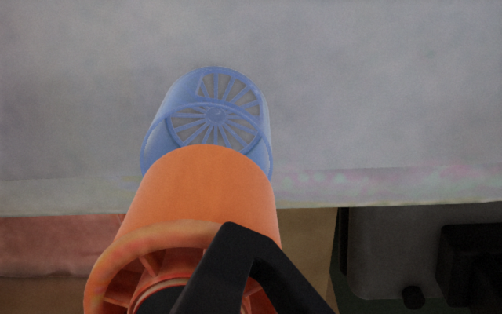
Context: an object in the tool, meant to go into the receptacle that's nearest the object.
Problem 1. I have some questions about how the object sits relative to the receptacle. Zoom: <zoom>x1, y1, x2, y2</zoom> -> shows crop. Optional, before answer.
<zoom>70, 14, 370, 314</zoom>
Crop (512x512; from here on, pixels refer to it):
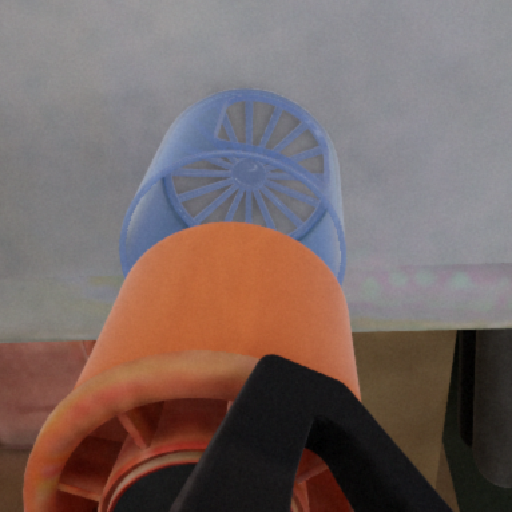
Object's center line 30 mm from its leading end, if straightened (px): (218, 413)
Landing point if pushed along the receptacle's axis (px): (245, 254)
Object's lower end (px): (233, 325)
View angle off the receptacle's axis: 29 degrees
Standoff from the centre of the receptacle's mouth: 32 mm
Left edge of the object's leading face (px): (117, 305)
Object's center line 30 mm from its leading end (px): (220, 415)
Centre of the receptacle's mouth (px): (232, 257)
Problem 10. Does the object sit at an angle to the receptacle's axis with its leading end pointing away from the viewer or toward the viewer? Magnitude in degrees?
Toward, 1 degree
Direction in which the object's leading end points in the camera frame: [0.00, -0.47, 0.88]
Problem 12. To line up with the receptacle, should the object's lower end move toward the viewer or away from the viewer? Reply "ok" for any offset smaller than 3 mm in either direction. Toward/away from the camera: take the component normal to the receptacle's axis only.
ok
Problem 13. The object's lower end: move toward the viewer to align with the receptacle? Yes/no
No
